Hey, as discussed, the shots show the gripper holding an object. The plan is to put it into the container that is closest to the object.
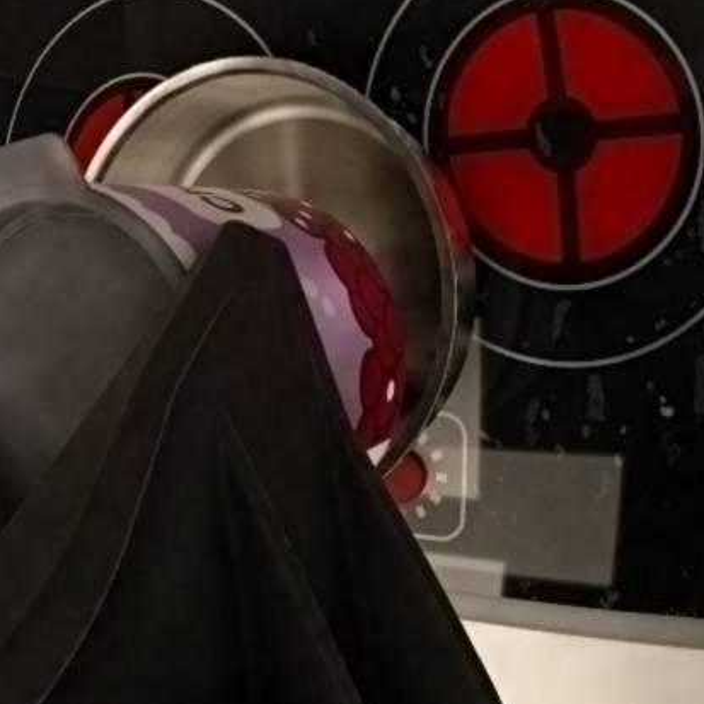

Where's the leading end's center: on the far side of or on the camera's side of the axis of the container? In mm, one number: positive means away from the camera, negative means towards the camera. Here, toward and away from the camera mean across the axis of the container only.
-10

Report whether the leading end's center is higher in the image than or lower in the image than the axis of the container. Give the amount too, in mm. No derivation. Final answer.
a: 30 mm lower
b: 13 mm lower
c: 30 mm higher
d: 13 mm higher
b

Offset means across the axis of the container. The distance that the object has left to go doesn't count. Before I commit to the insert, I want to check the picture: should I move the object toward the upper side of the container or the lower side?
Move it toward the upper side in the picture.
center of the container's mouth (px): (230, 294)
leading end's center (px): (252, 359)
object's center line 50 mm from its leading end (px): (65, 399)
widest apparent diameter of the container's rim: 452 px
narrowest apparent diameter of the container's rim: 371 px
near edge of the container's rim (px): (441, 252)
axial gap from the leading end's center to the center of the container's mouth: 10 mm
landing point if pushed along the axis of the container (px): (279, 353)
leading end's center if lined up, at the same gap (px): (202, 297)
